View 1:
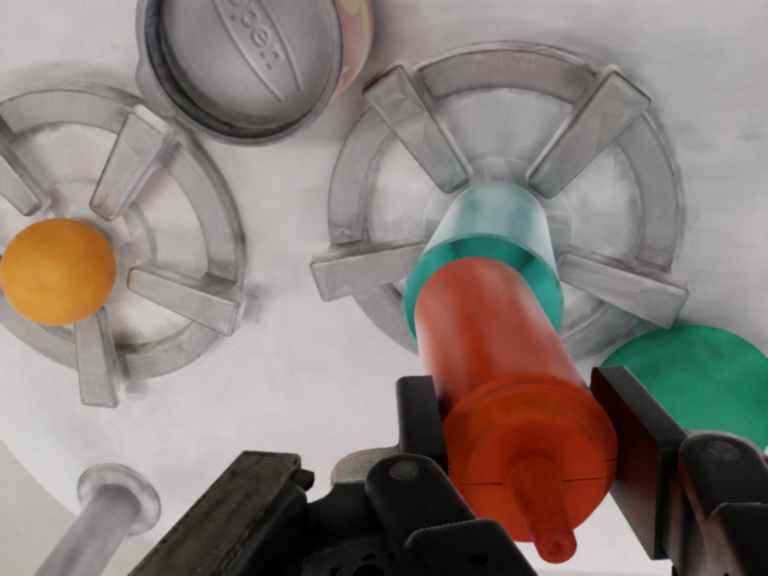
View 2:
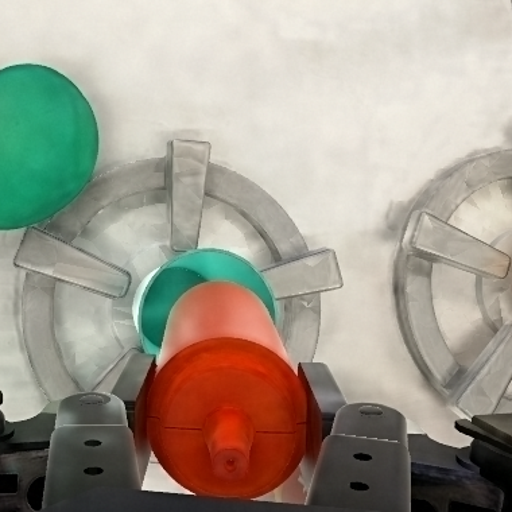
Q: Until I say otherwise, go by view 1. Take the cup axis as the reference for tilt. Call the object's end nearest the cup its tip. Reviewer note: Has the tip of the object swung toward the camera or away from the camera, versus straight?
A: The tip has swung 9° away from the camera.

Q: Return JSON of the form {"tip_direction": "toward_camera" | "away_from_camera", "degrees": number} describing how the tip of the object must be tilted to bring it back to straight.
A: {"tip_direction": "toward_camera", "degrees": 9}

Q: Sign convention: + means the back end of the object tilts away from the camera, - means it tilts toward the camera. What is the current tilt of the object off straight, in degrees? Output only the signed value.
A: -9

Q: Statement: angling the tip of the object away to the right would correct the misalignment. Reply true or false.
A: true

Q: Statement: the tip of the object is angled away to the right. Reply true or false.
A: false

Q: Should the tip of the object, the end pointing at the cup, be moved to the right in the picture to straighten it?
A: Yes

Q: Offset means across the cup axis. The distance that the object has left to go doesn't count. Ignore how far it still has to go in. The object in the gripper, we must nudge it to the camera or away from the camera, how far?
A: Away from the camera, 3.3 mm.

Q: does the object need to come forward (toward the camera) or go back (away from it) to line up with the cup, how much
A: back, 3.3 mm

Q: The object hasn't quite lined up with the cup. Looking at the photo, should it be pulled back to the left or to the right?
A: It should be pulled back to the right.
